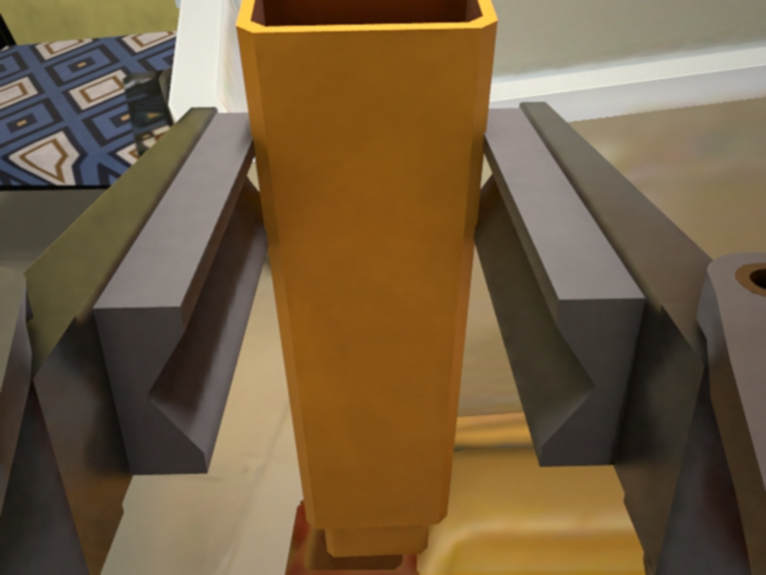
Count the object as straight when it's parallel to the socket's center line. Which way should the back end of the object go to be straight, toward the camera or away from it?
Away from the camera, by 4°.
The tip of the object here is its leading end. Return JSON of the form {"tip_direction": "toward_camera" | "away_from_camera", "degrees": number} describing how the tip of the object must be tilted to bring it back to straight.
{"tip_direction": "toward_camera", "degrees": 4}
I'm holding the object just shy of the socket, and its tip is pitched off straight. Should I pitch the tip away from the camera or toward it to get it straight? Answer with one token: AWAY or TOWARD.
TOWARD
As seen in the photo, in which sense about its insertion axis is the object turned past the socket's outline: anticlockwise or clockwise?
anticlockwise
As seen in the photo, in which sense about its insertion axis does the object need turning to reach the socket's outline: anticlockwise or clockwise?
clockwise
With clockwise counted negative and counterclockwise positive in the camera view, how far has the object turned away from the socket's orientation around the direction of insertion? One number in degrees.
+7°
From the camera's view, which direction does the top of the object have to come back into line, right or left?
Left
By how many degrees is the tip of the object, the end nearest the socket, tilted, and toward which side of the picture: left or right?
9° to the left
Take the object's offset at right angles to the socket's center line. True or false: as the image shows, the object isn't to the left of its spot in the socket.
True
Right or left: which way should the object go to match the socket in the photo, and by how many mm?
Left, 6.7 mm
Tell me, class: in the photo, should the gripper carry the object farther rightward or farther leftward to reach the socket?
It should carry it farther leftward.
